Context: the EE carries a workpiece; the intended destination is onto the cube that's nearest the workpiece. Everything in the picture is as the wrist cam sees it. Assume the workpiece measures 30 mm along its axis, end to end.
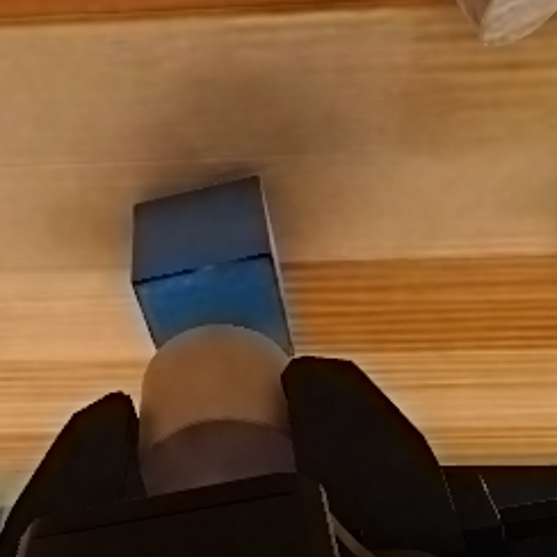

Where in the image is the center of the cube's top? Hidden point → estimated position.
(215, 322)
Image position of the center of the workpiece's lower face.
(219, 391)
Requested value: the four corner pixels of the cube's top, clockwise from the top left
(127, 282), (272, 251), (297, 359), (167, 383)
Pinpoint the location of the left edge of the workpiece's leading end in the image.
(141, 395)
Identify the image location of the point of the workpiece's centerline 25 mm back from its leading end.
(224, 473)
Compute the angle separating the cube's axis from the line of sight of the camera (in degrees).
42°
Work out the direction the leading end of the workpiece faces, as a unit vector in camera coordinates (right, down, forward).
[0.07, -0.49, 0.87]
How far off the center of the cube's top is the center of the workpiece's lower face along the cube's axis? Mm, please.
23 mm
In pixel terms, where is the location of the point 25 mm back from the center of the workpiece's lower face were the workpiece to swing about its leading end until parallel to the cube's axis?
(225, 500)
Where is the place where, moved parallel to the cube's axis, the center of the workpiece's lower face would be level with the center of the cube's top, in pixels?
(214, 309)
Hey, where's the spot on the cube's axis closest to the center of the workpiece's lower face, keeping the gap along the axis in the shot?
(220, 404)
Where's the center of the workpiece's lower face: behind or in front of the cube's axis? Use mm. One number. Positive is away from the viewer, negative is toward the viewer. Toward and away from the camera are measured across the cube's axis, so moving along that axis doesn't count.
-4
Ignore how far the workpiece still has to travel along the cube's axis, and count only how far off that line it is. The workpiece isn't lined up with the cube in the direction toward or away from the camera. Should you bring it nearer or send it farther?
Farther
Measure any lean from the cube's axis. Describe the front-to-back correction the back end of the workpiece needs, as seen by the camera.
Leaning away from the camera
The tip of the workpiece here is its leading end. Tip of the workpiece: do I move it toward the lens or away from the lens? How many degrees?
Toward the lens, 14°
